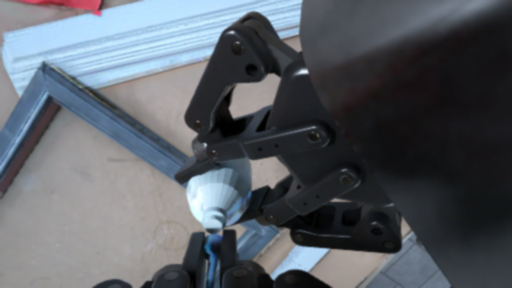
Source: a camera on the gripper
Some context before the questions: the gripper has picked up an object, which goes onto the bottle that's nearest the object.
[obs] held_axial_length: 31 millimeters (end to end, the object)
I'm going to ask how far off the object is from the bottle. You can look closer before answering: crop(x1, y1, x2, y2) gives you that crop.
crop(140, 168, 260, 288)
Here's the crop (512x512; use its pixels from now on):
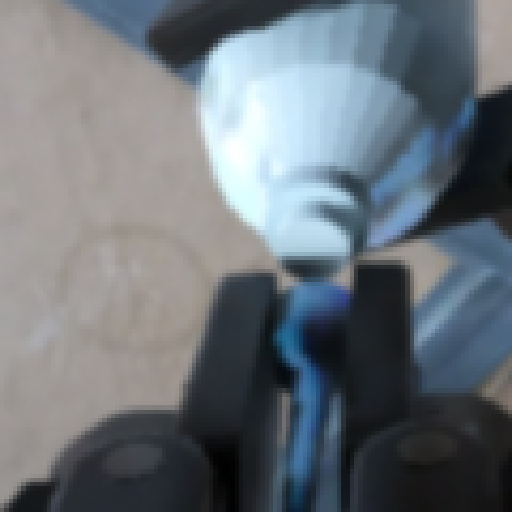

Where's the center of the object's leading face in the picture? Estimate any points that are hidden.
x=316, y=329

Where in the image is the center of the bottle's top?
x=313, y=250

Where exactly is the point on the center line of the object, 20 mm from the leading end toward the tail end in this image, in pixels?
x=302, y=439

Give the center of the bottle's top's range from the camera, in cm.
16.6 cm

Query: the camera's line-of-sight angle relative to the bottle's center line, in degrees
35

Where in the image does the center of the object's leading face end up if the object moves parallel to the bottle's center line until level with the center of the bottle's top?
x=318, y=314

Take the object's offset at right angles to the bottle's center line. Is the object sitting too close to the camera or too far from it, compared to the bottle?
Too far

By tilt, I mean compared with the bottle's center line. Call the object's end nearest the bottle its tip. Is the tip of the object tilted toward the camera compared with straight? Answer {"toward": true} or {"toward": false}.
{"toward": false}

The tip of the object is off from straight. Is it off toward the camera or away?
away
